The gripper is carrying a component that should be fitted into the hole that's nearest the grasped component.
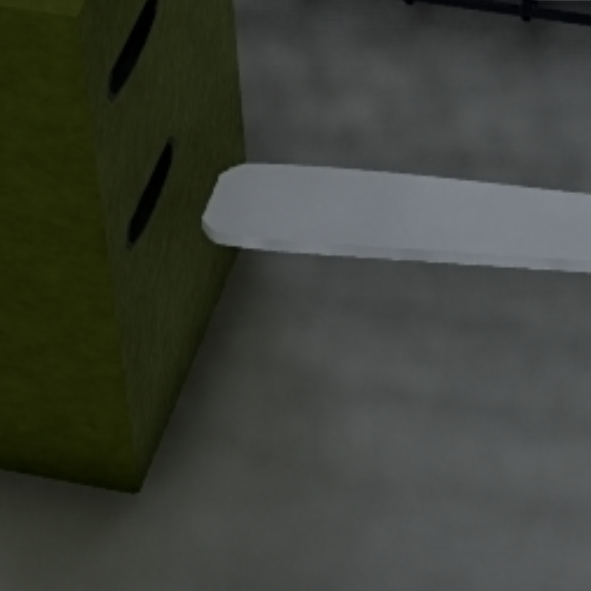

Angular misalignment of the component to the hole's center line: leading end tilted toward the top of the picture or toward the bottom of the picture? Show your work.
Leading end at x=212, y=201
30 mm back along its center line: x=519, y=224
If it were straight, that would be at x=522, y=250
The difference has a component of 25.6 px toward the top of the picture
At about 10.88 px/mm, that's 25.6 / 10.88 = 2.4 mm
Its tail end leans asin(2.4 / 30) = 5° that way, so its leading end points toward the bottom of the picture
So: Down
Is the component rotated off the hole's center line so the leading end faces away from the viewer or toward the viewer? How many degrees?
Away, 5 degrees
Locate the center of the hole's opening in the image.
x=151, y=195
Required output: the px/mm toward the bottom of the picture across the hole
10.5
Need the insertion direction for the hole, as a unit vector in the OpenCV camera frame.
[-0.97, -0.14, 0.20]
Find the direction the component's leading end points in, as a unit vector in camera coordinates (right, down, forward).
[-0.96, -0.05, 0.28]
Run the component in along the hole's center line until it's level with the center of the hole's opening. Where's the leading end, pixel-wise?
x=152, y=191
